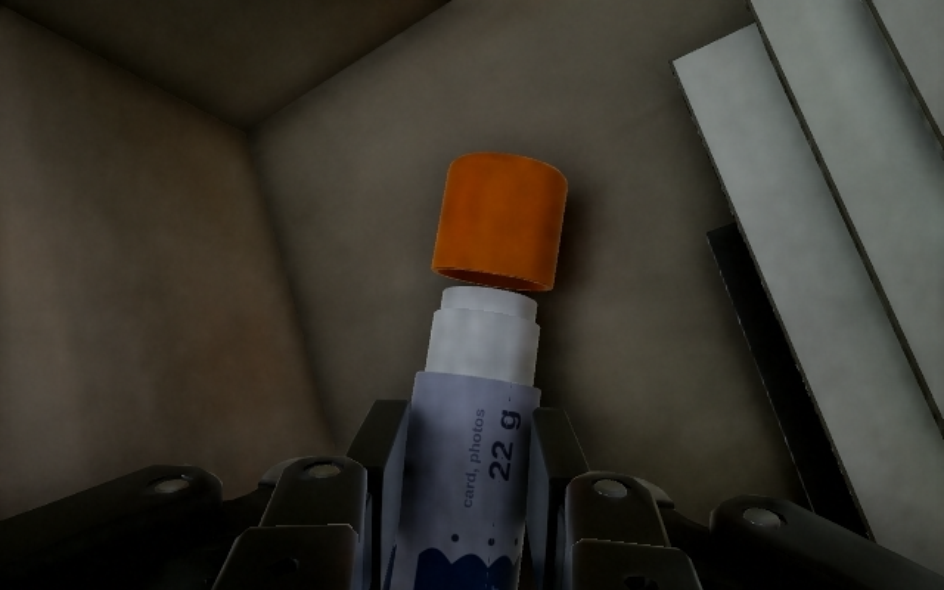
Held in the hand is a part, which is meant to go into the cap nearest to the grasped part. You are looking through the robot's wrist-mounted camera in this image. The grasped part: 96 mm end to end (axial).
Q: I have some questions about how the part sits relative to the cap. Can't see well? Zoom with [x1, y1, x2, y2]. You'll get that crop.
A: [190, 120, 660, 590]
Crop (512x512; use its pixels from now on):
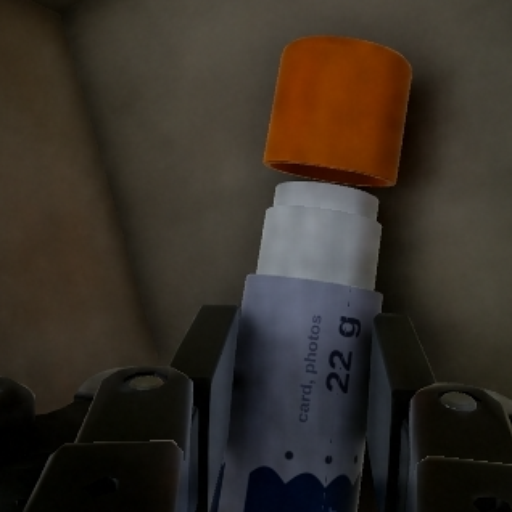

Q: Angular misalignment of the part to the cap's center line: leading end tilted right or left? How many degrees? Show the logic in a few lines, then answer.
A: Leading end at (327, 195)
50 mm back along its center line: (290, 456)
If it were straight, that would be at (286, 448)
The difference has a component of 4.6 px right
At about 5.29 px/mm, that's 4.6 / 5.29 = 0.9 mm
Its rear end leans asin(0.9 / 50) = 1° that way, so its leading end points left
Final answer: left, 1 degree

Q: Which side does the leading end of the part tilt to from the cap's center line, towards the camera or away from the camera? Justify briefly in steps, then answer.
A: If it were straight, the part would be seen about 85° from end-on
It's seen about 78° from end-on
Its rear end leans 85 - 78 = 7° towards the camera, so its leading end points away from the camera
Final answer: away

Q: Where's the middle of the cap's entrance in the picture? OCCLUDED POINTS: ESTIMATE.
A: (329, 174)

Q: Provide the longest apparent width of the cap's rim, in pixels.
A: 119 px

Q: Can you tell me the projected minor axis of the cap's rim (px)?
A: 13 px

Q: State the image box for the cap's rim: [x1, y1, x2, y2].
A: [270, 162, 388, 185]

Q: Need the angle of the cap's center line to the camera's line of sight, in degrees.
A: 84 degrees

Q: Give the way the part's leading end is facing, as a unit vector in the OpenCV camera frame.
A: [0.14, -0.97, 0.21]

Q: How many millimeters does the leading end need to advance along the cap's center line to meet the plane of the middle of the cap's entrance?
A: 4.1 mm

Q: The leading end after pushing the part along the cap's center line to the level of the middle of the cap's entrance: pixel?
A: (330, 174)
